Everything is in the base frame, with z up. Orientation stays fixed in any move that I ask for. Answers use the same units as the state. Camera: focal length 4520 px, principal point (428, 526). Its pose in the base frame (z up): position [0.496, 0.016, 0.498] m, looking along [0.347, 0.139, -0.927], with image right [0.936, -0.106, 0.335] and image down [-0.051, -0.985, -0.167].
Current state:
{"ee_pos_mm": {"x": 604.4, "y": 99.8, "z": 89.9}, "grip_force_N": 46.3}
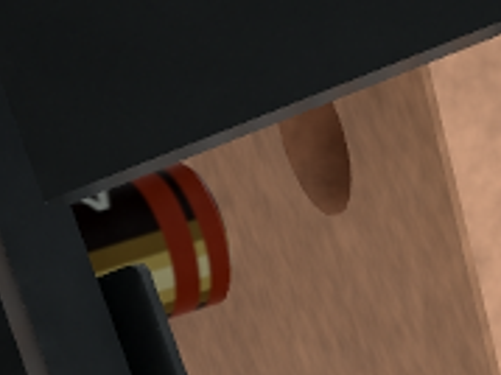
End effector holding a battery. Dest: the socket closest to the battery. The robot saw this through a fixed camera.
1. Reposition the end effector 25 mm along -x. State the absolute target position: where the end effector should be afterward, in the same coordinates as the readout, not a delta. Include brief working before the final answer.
Now at {"x": 604.4, "y": 99.8, "z": 89.9}
Move by {"x": -25.0, "y": 0.0, "z": 0.0}
x: 604.4 - 25.0 = 579.4
y: 99.8 + 0.0 = 99.8
z: 89.9 + 0.0 = 89.9
=> {"x": 579.4, "y": 99.8, "z": 89.9}
